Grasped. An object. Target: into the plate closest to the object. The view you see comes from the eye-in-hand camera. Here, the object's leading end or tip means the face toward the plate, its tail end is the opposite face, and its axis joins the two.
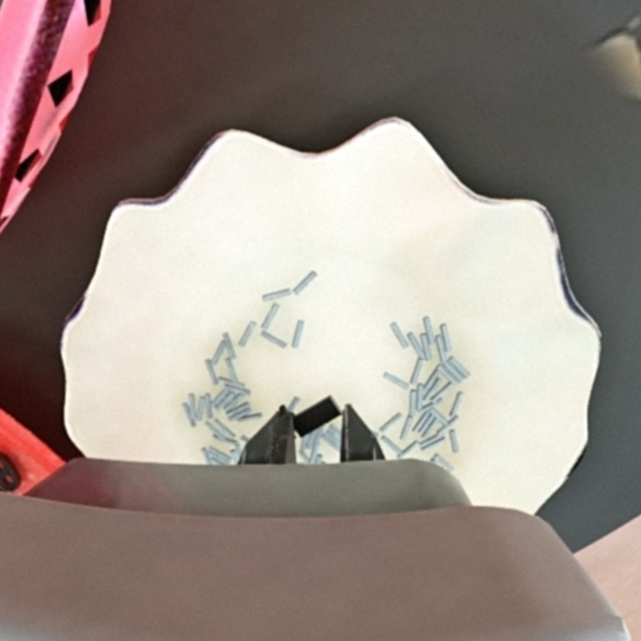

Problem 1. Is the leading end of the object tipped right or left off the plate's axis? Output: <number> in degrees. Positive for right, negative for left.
0
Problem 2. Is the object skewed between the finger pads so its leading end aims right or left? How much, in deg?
0 degrees
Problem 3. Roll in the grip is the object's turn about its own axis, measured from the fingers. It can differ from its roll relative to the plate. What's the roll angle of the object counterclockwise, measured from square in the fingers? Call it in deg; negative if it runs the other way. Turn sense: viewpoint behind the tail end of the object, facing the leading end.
29
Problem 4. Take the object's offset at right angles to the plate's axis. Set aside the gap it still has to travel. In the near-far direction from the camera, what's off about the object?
It's too near the camera.
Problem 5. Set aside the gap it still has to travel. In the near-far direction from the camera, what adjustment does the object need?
Move it farther from the camera.
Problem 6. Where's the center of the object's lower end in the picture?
[316, 414]
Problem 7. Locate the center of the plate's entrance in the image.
[323, 425]
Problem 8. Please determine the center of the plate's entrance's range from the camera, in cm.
16.6 cm
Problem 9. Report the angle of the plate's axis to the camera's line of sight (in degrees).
29 degrees
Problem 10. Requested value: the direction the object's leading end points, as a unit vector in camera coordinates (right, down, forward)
[0.02, -0.05, 1.00]
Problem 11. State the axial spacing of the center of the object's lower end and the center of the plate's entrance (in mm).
13.0 mm
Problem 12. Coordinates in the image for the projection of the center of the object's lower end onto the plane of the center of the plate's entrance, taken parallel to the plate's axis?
[318, 396]
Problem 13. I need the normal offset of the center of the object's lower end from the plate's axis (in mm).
11.1 mm
